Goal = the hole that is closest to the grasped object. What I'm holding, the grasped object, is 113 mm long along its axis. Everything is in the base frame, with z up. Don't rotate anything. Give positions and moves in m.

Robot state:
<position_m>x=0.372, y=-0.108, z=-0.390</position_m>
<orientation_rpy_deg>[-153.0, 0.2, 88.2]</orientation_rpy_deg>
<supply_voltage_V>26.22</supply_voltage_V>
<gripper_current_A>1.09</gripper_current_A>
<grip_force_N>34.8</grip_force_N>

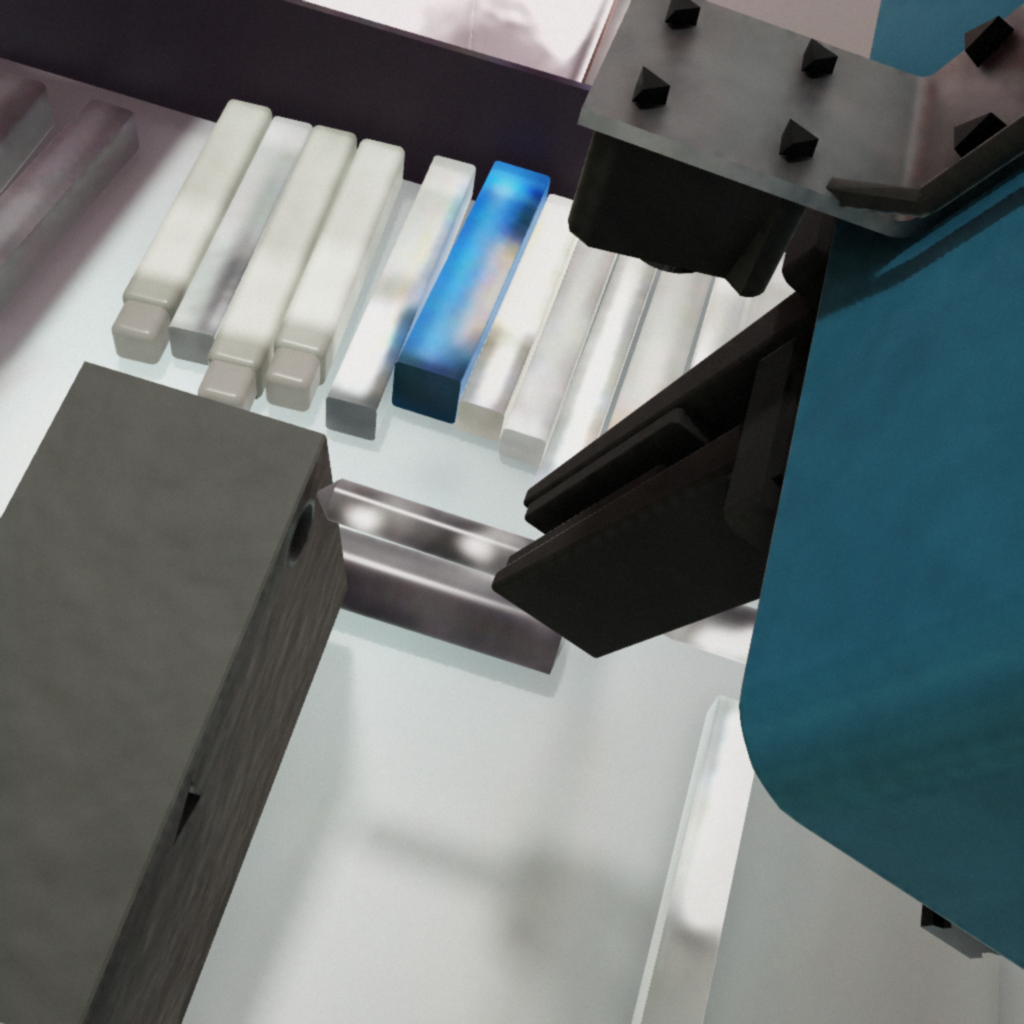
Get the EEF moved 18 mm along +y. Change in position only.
x=0.000, y=0.018, z=0.000
